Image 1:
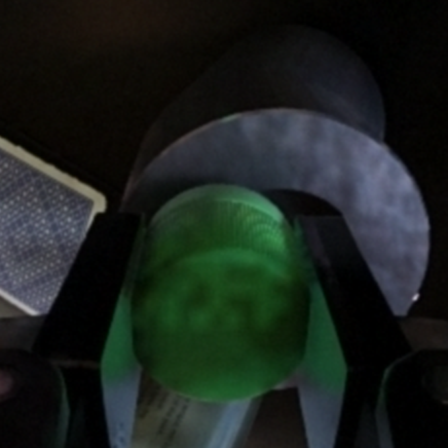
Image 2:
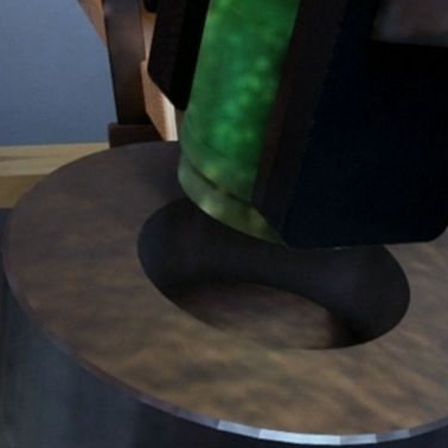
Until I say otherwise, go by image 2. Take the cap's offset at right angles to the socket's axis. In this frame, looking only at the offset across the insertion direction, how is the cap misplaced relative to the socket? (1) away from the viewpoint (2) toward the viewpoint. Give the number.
1
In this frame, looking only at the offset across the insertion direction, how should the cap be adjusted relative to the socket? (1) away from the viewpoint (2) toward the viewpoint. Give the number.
2
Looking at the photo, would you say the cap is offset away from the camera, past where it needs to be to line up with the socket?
Yes
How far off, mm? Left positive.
1.4 mm
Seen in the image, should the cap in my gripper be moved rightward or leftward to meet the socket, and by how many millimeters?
Rightward, 1.4 mm
